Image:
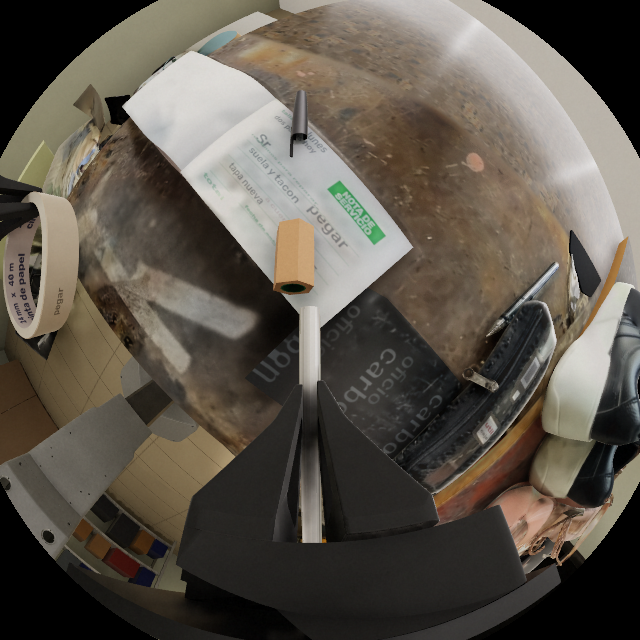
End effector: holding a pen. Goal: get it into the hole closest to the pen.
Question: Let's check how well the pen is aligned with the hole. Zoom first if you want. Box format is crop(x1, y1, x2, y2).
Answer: crop(260, 270, 370, 380)
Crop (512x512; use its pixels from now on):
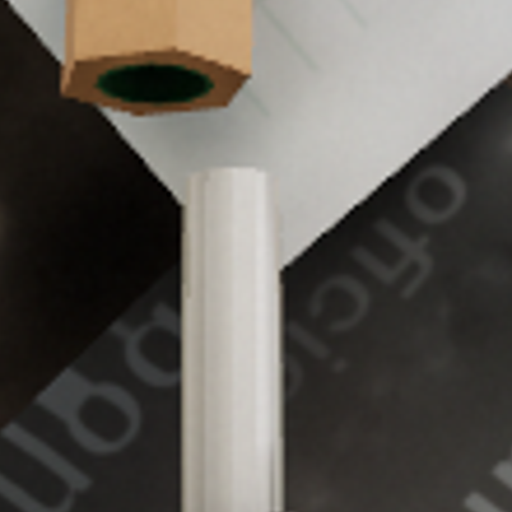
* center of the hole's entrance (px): (154, 84)
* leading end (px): (232, 181)
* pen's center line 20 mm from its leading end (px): (232, 368)
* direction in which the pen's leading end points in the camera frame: [-0.01, -0.97, 0.24]
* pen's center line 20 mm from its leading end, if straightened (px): (233, 368)
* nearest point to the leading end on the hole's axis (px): (153, 176)
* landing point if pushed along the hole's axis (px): (232, 91)
